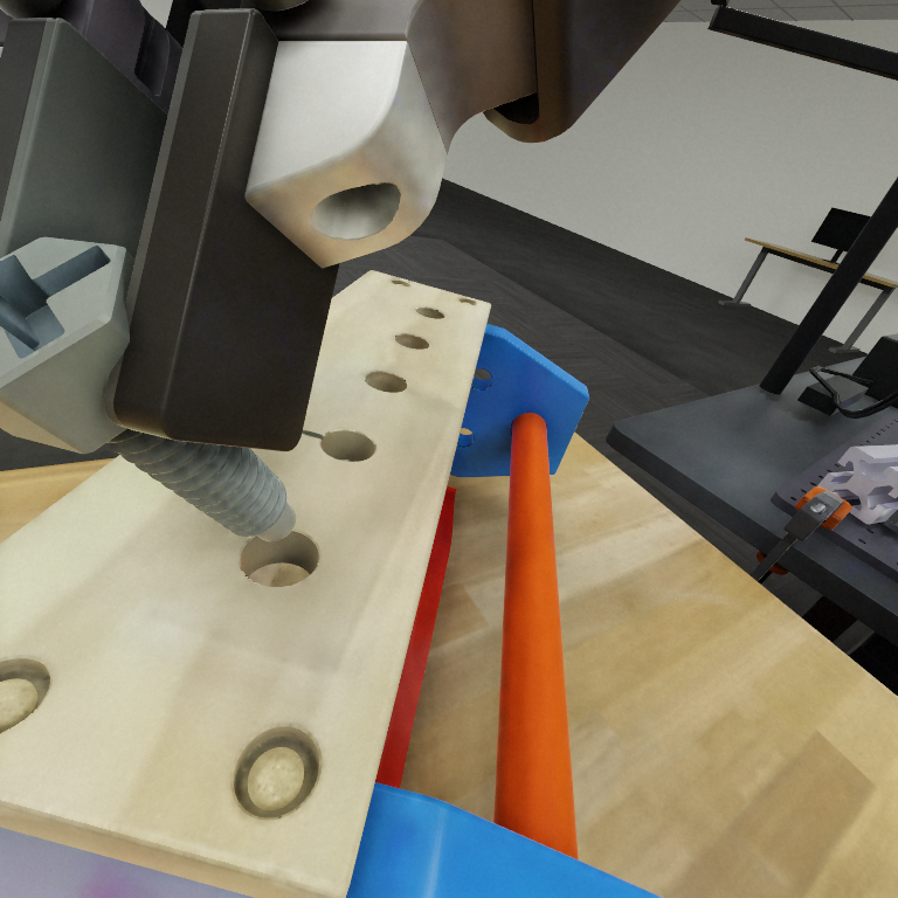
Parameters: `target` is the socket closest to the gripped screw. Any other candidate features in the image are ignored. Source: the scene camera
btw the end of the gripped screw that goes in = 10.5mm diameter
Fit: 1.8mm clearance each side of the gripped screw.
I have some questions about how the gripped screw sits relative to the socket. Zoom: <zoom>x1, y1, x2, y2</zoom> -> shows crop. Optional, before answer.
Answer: <zoom>30, 310, 380, 660</zoom>
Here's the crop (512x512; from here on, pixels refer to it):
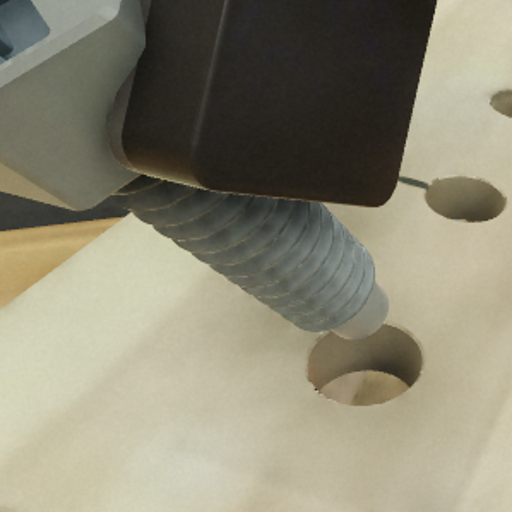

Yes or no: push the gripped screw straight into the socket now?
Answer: No. Tilt the gripped screw's top 24.6° right and 21.4° away from the camera, pivoting on its leading end. Then slide it straight in.
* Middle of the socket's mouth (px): (366, 359)
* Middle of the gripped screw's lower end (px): (361, 312)
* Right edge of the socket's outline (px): (423, 357)
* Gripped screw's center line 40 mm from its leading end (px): (124, 110)
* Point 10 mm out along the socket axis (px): (368, 303)
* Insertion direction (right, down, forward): [-0.22, 0.81, 0.55]
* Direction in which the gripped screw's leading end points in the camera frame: [0.12, 0.50, 0.86]
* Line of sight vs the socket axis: 41.8°
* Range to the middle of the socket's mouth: 9.6 cm
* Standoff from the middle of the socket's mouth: 8.1 mm
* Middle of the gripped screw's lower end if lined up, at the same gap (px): (368, 314)
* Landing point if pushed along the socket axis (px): (360, 357)
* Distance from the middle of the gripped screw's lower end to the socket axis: 0.9 mm
